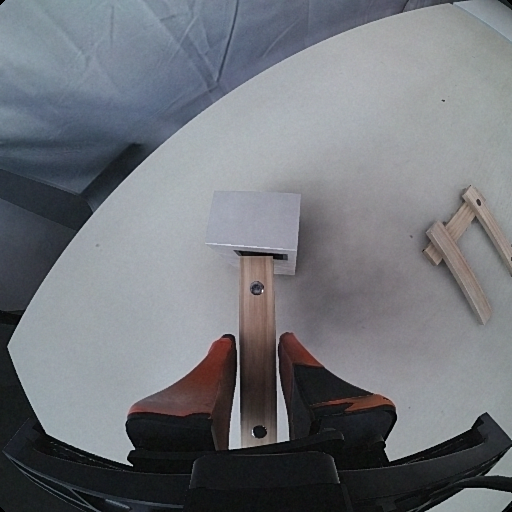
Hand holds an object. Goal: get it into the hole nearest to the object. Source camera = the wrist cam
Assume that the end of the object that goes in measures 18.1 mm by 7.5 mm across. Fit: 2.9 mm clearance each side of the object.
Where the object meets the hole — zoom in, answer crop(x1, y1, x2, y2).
crop(190, 230, 360, 400)
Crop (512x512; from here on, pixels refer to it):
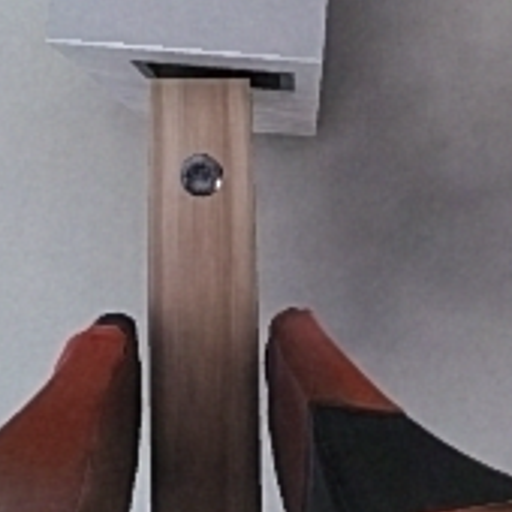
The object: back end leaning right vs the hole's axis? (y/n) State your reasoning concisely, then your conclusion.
Leading end at [199, 84]
50 mm back along its center line: [203, 363]
If it were straight, that would be at [167, 357]
The difference has a component of 36.4 px right
At about 5.79 px/mm, that's 36.4 / 5.79 = 6.3 mm
Its back end leans asin(6.3 / 50) = 7° that way, so its leading end points left
So: yes
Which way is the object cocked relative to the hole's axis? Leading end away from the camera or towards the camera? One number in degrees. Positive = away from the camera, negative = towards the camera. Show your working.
If it were straight, the object would be seen about 79° from end-on
It's seen about 69° from end-on
Its back end leans 79 - 69 = 10° towards the camera, so its leading end points away from the camera
So: 10
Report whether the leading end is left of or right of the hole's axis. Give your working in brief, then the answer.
Leading end at [199, 84], hole at [215, 76]
Gap along the axis ≈ 1.8 mm
Pushed straight in, it lands at [200, 75]
Its miss has a component of 14.9 px left
Scale that way ≈ 5.45 px/mm
Offset = 14.9 / 5.45 = 2.7 mm
So: left
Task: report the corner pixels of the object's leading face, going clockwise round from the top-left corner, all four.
[149, 77], [250, 77], [246, 91], [150, 91]
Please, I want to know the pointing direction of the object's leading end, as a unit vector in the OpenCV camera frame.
[-0.01, -0.93, 0.36]
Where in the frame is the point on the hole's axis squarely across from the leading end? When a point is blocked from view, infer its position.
[214, 85]
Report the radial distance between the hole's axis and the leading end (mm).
2.7 mm
